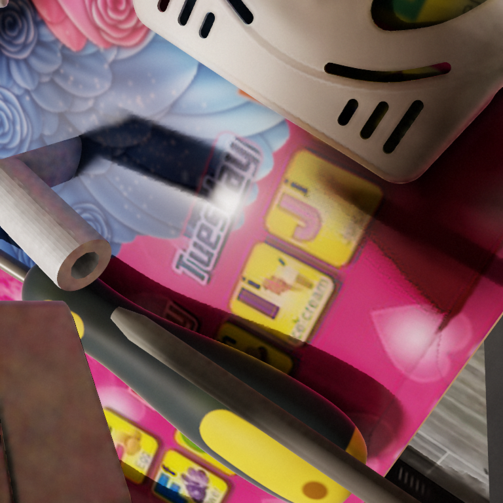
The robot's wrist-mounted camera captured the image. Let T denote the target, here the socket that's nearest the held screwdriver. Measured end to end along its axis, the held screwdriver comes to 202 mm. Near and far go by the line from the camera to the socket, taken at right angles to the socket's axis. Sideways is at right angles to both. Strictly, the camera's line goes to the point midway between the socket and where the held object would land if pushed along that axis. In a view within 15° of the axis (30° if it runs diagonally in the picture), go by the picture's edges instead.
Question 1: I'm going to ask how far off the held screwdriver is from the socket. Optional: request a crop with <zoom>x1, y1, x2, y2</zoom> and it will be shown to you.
<zoom>0, 200, 250, 450</zoom>
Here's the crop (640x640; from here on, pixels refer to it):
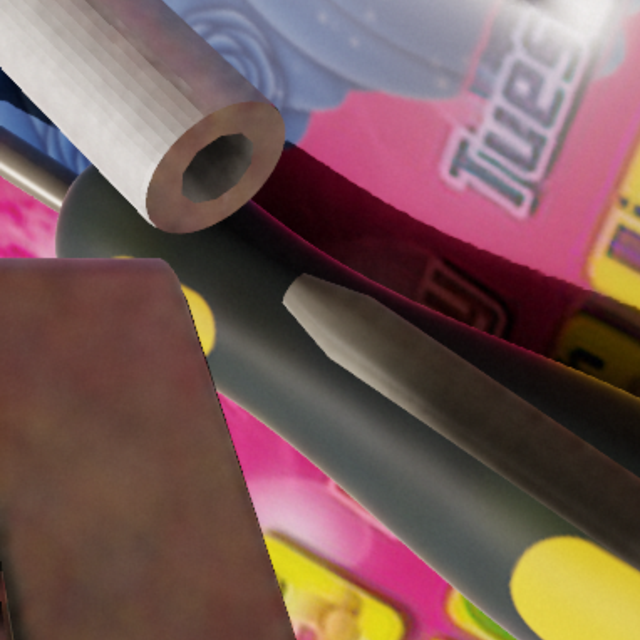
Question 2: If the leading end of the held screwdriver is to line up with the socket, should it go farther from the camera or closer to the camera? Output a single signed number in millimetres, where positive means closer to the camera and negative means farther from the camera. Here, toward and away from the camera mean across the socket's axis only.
-13.0
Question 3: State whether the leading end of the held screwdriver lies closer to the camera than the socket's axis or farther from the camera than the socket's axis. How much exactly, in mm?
Closer, 13.0 mm
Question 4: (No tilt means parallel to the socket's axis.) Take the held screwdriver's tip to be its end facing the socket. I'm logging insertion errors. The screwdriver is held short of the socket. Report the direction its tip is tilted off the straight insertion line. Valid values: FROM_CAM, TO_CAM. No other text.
TO_CAM
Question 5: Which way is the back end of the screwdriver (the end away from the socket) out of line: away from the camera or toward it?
Away from the camera
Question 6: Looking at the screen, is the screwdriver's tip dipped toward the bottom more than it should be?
Yes
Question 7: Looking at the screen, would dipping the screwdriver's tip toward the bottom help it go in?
No
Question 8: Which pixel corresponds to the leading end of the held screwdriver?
[294, 288]
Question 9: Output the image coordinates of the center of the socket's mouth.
[217, 168]
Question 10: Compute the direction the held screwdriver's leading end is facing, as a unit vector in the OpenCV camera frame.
[-0.83, -0.53, 0.15]
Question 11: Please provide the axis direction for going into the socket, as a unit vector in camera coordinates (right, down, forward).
[-0.71, -0.58, 0.39]
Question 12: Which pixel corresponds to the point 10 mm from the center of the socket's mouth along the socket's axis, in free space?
[279, 229]
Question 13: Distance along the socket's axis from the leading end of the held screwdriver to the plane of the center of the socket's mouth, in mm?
23.0 mm
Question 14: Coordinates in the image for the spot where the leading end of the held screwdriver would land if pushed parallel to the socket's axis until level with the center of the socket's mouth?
[138, 131]
